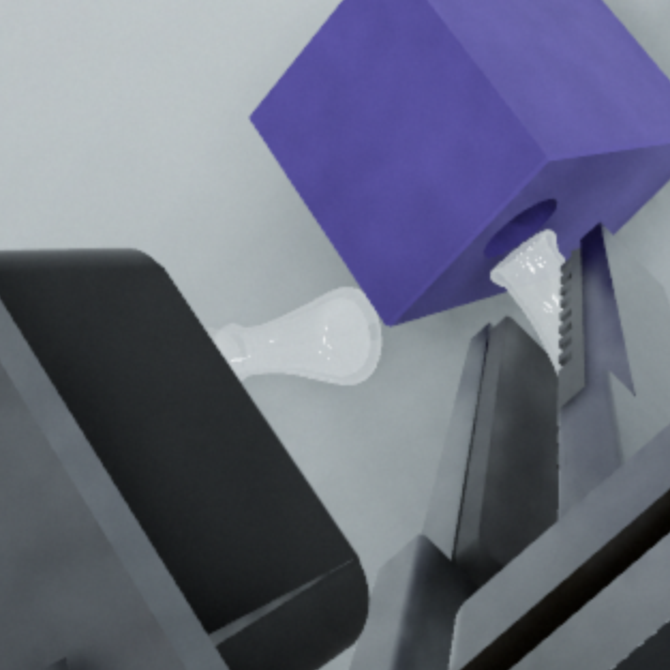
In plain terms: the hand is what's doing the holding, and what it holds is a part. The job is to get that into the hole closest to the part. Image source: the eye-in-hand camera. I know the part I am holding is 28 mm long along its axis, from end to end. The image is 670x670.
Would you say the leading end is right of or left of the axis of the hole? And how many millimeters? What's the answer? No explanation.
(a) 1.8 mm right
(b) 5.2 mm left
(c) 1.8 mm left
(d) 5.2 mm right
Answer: c
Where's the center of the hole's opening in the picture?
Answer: [520, 228]
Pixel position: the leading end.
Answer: [519, 250]
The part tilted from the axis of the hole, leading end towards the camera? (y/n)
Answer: Yes
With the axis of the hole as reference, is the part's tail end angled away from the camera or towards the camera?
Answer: Away
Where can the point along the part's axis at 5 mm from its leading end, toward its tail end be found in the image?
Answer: [541, 281]
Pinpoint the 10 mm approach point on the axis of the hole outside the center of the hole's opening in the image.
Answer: [565, 289]
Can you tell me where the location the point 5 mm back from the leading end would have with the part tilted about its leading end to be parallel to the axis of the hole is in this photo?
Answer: [540, 280]
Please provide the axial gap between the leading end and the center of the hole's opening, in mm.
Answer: 1.4 mm
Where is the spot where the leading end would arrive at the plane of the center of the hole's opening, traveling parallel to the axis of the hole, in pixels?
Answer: [513, 242]
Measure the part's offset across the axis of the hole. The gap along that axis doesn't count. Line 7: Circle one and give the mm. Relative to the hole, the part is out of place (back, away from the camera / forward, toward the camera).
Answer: Back, away from the camera, 3.4 mm
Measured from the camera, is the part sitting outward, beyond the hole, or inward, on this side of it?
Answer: Outward
